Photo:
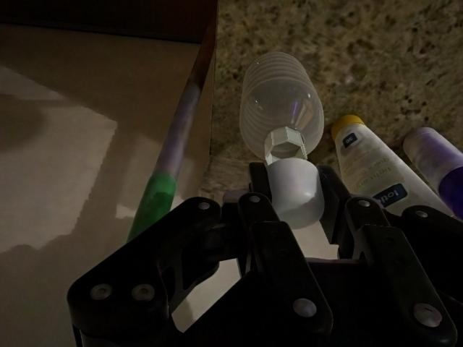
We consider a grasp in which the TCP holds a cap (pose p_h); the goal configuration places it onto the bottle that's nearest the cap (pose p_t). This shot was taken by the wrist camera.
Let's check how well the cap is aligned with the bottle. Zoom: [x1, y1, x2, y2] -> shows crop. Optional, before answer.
[230, 110, 370, 250]
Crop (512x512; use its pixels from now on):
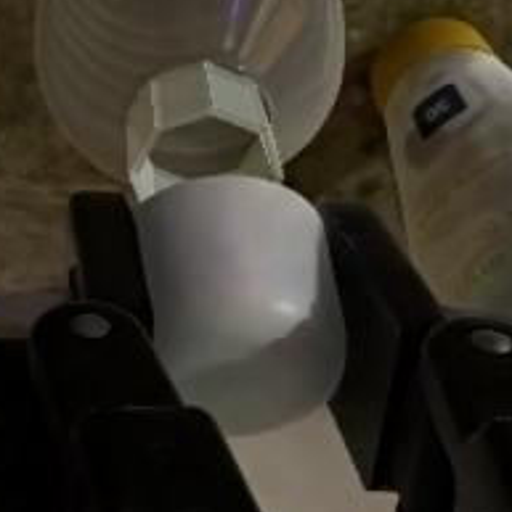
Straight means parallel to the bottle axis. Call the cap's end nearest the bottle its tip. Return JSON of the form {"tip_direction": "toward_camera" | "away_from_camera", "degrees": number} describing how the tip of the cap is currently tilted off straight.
{"tip_direction": "toward_camera", "degrees": 16}
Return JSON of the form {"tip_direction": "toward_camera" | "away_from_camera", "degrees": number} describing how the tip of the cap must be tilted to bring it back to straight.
{"tip_direction": "away_from_camera", "degrees": 16}
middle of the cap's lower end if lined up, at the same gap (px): (218, 263)
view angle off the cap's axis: 46 degrees
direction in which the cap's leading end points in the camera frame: [0.01, -0.70, 0.71]
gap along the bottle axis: 26.1 mm
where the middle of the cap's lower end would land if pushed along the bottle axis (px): (205, 166)
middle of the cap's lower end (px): (217, 252)
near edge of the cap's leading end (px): (206, 174)
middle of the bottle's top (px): (205, 176)
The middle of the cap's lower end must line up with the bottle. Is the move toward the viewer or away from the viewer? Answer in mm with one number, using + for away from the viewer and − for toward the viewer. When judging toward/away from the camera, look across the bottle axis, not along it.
1.8
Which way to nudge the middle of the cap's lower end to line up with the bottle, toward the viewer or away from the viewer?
away
